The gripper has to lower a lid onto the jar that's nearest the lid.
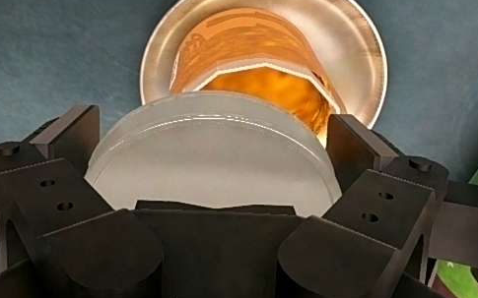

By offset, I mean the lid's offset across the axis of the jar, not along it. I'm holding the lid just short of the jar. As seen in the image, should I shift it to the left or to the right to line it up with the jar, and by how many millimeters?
To the right, 19 mm
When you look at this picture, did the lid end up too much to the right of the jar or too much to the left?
left
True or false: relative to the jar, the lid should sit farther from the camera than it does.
True
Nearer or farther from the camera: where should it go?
farther
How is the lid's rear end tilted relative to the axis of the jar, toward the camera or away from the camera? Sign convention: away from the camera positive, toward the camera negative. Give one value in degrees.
1
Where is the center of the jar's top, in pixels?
[255, 142]
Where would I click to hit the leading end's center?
[210, 198]
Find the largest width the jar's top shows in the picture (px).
175 px
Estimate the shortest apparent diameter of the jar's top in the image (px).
144 px
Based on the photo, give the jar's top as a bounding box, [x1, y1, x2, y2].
[169, 64, 343, 209]
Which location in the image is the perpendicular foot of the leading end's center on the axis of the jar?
[267, 214]
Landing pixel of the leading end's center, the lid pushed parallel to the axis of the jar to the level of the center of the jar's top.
[210, 128]
